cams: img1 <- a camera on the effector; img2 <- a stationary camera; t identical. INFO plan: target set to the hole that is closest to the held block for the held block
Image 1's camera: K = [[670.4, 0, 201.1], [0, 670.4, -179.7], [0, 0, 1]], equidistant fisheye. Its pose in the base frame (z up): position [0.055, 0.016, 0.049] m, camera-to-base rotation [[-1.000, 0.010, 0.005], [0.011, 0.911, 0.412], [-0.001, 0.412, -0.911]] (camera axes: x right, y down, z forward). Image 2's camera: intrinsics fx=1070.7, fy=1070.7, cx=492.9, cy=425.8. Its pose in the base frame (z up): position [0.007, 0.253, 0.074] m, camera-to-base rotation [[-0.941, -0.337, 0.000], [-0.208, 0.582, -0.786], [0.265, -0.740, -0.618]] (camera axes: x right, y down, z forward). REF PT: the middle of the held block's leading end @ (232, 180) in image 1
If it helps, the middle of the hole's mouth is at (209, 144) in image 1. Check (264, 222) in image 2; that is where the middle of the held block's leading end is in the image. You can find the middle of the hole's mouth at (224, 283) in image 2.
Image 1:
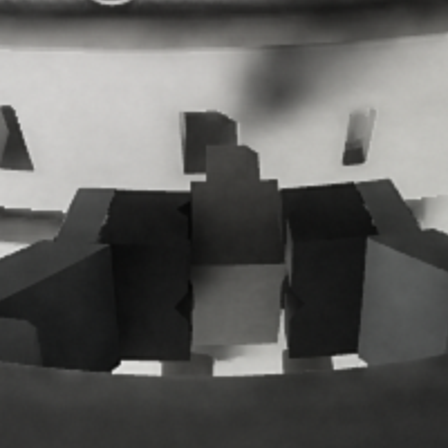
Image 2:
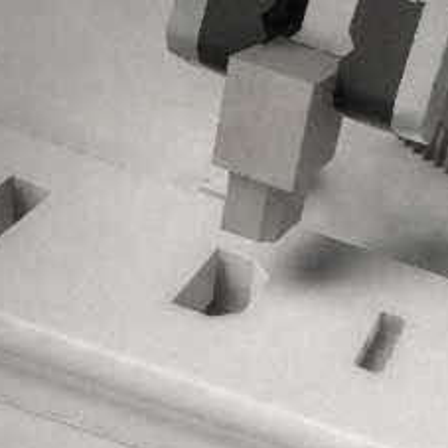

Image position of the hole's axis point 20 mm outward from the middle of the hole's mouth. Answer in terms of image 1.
(210, 239)
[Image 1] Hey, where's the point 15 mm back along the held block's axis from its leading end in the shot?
(234, 250)
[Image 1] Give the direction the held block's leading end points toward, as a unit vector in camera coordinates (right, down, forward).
[0.01, -0.26, 0.97]
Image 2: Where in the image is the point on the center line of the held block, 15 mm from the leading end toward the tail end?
(282, 130)
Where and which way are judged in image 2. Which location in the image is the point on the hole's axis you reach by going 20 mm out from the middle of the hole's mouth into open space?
(239, 173)
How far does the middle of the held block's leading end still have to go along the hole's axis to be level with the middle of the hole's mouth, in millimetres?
10.9 mm
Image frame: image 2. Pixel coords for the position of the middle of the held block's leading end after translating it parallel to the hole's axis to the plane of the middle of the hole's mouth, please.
(255, 279)
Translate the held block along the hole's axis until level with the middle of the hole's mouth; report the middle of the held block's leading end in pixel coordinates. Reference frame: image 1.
(230, 130)
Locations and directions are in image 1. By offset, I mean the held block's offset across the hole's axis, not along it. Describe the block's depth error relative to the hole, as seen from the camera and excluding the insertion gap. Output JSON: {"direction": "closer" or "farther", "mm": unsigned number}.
{"direction": "closer", "mm": 3.9}
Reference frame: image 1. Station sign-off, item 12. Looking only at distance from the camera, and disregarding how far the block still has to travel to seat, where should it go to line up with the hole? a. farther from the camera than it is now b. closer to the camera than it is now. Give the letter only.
a
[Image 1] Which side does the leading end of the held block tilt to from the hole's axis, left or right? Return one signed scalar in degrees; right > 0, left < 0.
0
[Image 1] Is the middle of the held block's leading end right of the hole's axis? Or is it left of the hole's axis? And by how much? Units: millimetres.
3.6 mm right
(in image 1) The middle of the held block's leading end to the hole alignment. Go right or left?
left
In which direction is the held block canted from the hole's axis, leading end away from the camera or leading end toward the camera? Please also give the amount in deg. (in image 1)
9° away
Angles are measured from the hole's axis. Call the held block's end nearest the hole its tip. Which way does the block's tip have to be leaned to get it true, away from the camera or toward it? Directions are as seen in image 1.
Toward
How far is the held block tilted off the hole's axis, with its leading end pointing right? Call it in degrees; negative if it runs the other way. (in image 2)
-2
